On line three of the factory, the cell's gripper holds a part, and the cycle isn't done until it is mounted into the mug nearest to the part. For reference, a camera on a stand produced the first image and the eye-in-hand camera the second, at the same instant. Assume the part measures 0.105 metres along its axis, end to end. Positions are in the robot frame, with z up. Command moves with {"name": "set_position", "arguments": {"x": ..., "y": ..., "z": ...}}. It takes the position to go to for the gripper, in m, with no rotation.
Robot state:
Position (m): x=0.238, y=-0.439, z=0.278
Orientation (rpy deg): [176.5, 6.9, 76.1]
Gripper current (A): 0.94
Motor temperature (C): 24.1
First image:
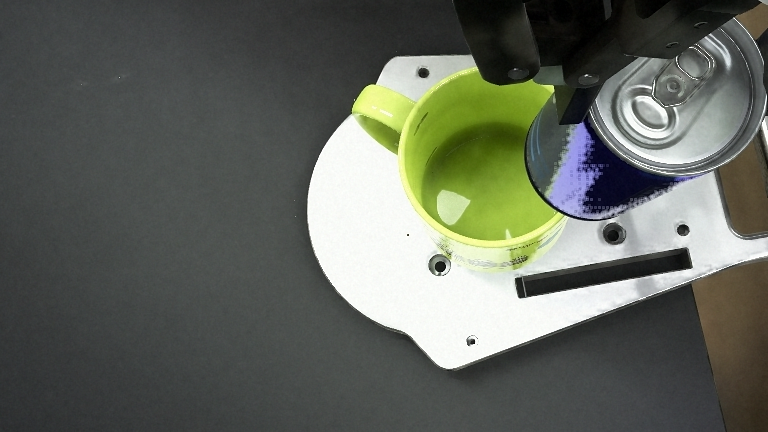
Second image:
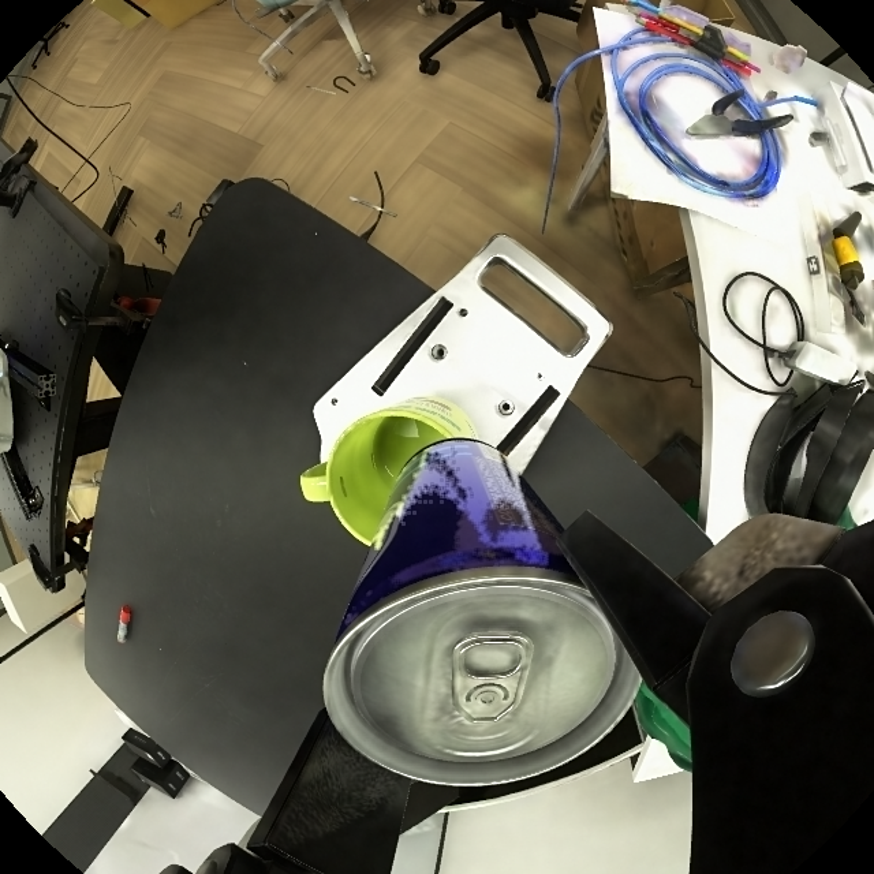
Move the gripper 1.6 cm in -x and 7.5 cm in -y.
{"name": "set_position", "arguments": {"x": 0.222, "y": -0.514, "z": 0.278}}

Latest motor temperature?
24.1 C
